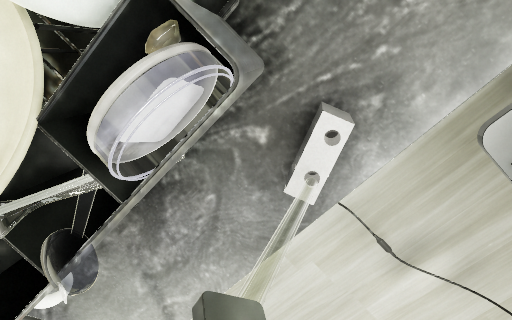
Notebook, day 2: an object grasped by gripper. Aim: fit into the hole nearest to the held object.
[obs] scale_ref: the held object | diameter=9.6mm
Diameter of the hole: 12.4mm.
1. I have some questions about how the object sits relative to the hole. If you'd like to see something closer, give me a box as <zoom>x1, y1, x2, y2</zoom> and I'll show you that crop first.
<zoom>260, 140, 360, 240</zoom>
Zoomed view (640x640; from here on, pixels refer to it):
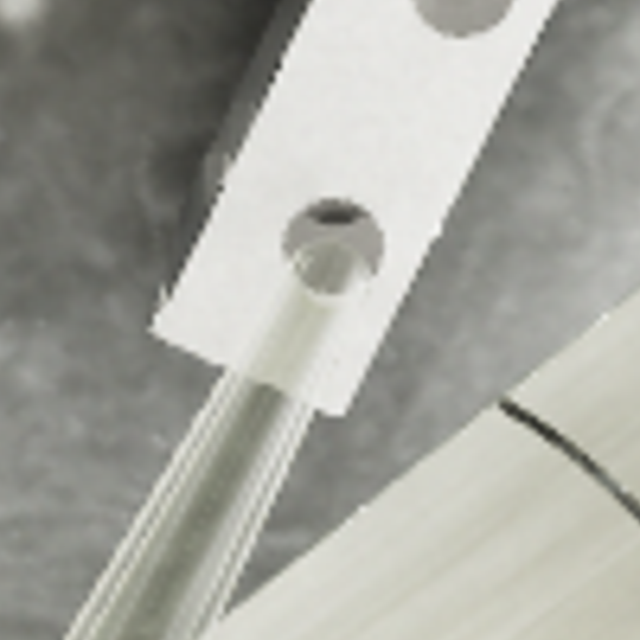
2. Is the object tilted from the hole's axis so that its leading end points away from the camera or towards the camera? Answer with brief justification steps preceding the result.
Leading end at (330, 277)
50 mm back along its center line: (258, 413)
If it were straight, that would be at (322, 452)
The difference has a component of 33.0 px towards the camera
At about 9.29 px/mm, that's 33.0 / 9.29 = 3.6 mm
Its back end leans asin(3.6 / 50) = 4° that way, so its leading end points away from the camera
So: Away
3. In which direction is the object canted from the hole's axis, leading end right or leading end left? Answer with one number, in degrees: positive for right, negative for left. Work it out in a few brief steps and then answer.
Leading end at (330, 277)
50 mm back along its center line: (258, 413)
If it were straight, that would be at (322, 452)
The difference has a component of 65.8 px left
At about 10.21 px/mm, that's 65.8 / 10.21 = 6.4 mm
Its back end leans asin(6.4 / 50) = 7° that way, so its leading end points right
So: +7
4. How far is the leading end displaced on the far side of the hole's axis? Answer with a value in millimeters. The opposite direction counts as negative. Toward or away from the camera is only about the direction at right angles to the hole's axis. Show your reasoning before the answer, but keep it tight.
Leading end at (330, 277), hole at (333, 246)
Gap along the axis ≈ 5.6 mm
Pushed straight in, it lands at (330, 261)
Its miss has a component of 14.7 px away from the camera
Scale that way ≈ 7.73 px/mm
Offset = 14.7 / 7.73 = 1.9 mm
So: +1.9
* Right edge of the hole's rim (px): (385, 249)
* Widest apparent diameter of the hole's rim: 103 px
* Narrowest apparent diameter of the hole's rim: 95 px
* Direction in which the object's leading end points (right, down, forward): [0.29, -0.21, 0.93]
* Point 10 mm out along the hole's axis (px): (332, 275)
